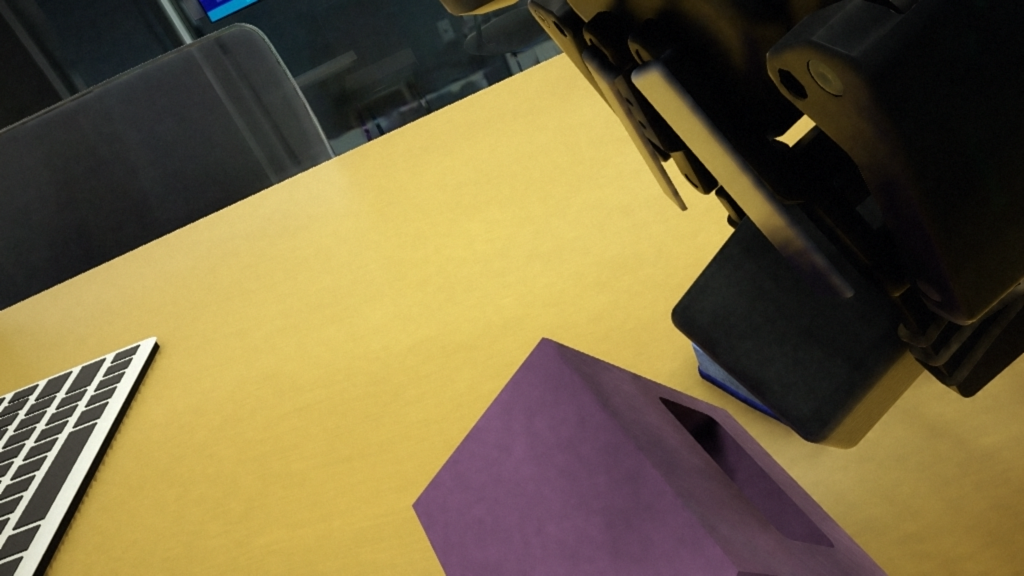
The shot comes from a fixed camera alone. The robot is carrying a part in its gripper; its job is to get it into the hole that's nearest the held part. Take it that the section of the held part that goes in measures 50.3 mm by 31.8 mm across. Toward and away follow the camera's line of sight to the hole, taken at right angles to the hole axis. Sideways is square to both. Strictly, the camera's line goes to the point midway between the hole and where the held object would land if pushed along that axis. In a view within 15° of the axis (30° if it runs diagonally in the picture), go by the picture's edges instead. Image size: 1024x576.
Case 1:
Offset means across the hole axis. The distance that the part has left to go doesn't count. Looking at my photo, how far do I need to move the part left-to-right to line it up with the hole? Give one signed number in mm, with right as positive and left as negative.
+12.1 mm
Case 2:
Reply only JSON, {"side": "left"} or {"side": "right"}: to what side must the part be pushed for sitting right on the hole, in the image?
{"side": "right"}
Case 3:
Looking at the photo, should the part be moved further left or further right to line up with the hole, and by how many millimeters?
Further right, 12.1 mm
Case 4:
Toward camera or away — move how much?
9.2 mm away from the camera.
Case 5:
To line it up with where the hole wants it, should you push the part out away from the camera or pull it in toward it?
Push out
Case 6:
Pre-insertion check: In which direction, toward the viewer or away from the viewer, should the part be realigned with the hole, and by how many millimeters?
Away from the viewer, 9.2 mm
